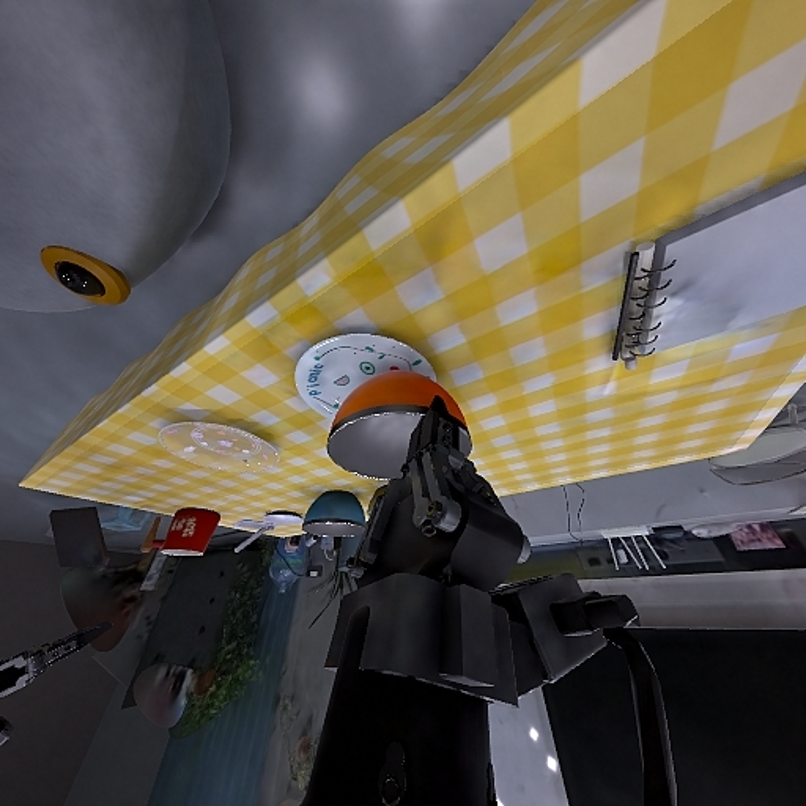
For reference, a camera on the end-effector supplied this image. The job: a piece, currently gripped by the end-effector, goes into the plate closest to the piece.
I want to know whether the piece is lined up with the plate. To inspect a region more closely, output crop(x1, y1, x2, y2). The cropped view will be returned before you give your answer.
crop(190, 200, 560, 570)
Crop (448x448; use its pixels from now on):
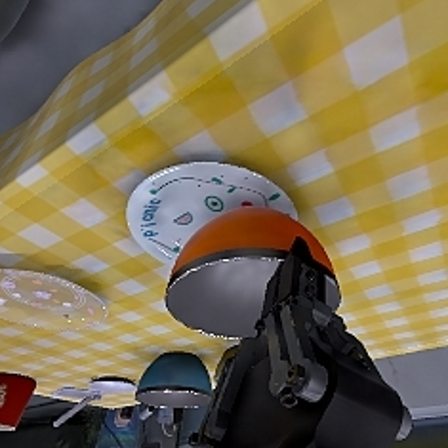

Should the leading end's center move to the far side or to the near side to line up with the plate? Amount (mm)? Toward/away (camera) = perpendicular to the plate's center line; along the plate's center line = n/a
Can't tell exactly from this view: somewhere between 1 mm to the far side and 12 mm to the far side. I'd look again from closer, or from another side.

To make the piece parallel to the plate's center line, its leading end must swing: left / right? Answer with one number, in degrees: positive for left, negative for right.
-0.2

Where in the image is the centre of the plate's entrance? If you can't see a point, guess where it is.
x=214, y=231

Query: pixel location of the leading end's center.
x=252, y=233

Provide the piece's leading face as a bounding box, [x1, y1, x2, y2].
[210, 204, 293, 257]

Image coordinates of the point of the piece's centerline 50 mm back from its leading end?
x=253, y=285

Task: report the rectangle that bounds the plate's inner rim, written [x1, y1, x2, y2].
[136, 172, 289, 272]

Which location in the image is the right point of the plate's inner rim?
x=288, y=234

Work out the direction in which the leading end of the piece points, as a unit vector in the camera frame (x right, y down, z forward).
[-0.02, -0.79, 0.61]

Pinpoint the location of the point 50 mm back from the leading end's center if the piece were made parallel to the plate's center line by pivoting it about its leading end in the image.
x=252, y=285

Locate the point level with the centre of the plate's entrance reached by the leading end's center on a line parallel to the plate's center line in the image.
x=252, y=230
